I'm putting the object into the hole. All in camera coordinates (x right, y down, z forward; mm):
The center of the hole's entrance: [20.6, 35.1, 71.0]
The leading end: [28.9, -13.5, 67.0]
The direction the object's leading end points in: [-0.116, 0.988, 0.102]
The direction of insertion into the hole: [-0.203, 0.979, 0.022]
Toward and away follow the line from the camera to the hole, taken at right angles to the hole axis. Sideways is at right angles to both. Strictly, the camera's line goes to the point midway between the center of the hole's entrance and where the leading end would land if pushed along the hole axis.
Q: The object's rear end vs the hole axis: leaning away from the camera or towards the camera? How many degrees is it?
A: Towards, 6°
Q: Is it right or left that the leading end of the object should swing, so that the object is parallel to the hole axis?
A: Left
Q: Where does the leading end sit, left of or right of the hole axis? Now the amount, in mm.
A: Left, 0.5 mm
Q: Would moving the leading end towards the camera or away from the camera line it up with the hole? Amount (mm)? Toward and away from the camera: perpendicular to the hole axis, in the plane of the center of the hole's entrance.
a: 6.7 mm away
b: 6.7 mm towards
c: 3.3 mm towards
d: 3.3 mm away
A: d
